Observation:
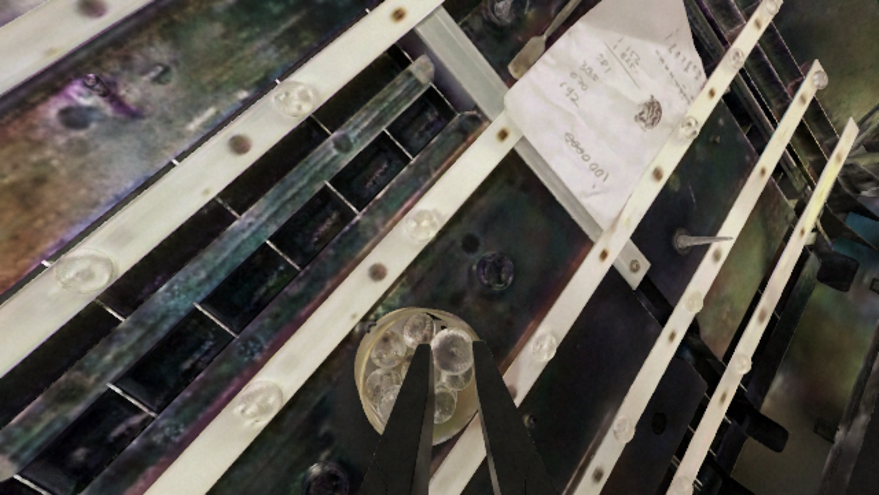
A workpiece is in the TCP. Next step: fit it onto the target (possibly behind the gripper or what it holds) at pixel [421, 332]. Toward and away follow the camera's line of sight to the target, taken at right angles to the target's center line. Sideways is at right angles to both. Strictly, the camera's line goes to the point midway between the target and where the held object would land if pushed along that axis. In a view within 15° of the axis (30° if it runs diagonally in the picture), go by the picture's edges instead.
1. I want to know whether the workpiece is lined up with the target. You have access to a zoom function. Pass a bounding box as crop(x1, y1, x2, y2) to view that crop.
crop(390, 280, 530, 420)
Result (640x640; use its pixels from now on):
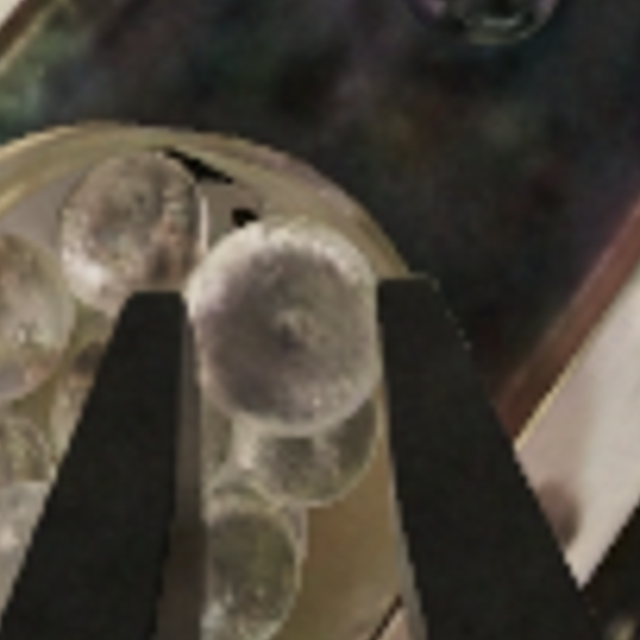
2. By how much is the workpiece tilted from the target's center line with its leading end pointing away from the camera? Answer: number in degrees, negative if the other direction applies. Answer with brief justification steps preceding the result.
Leading end at (287,324)
10 mm back along its center line: (285,341)
If it were straight, that would be at (343,356)
The difference has a component of 52.5 px closer to the camera
At about 13.09 px/mm, that's 52.5 / 13.09 = 4.0 mm
Its back end leans asin(4.0 / 10) = 24° that way, so its leading end points farther from the camera
=> 24
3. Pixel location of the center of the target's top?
(144,240)
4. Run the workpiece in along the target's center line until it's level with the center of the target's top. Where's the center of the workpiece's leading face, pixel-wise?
(146,241)
